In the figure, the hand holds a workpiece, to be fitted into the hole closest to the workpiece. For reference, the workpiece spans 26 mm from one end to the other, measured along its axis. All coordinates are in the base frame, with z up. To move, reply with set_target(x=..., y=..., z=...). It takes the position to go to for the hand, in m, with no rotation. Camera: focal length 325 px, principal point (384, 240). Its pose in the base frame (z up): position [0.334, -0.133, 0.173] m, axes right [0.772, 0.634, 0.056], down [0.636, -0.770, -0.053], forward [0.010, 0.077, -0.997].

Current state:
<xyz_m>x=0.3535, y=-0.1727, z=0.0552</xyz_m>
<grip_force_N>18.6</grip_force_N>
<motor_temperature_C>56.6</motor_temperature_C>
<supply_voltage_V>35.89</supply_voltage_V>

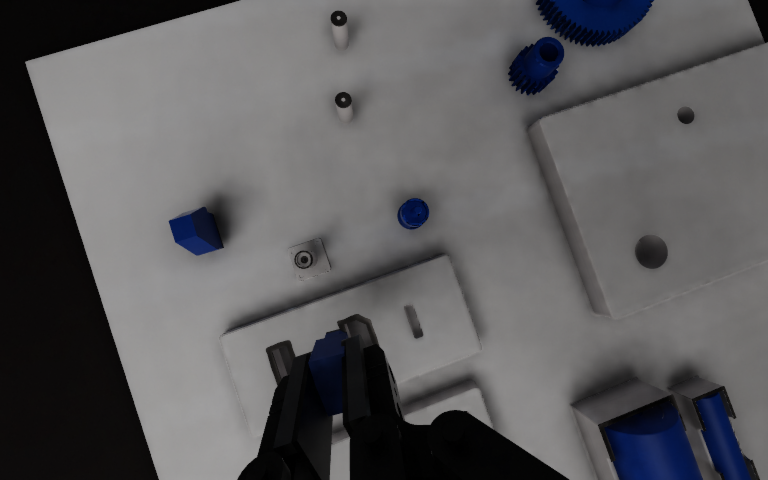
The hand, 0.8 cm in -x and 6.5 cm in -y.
set_target(x=0.3455, y=-0.2377, z=0.0552)
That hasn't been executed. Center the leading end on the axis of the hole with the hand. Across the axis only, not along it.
set_target(x=0.3606, y=-0.1694, z=0.0552)
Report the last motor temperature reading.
56.6 C
